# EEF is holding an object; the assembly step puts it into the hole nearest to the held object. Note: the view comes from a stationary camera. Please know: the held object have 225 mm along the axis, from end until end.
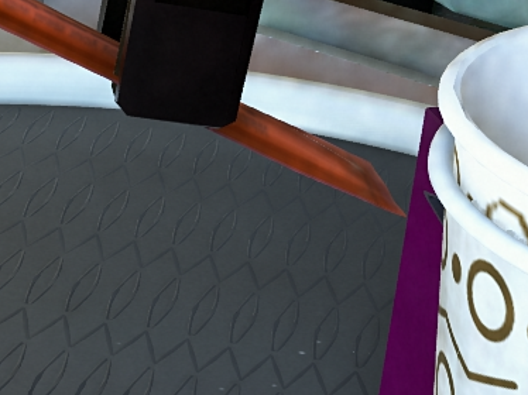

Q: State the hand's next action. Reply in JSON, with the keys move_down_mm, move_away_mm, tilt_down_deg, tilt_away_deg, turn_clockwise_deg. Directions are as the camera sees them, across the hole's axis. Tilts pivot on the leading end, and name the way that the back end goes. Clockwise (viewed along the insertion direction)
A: {"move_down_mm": 6.8, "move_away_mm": 5.1, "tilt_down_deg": 25, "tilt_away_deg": 6, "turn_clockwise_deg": 0}
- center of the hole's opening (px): x=455, y=223
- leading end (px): x=388, y=190
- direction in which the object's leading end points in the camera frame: [0.84, 0.38, 0.38]
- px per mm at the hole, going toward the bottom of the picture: 5.2
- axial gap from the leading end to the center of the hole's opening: 15.9 mm
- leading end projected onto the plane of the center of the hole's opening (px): x=465, y=187
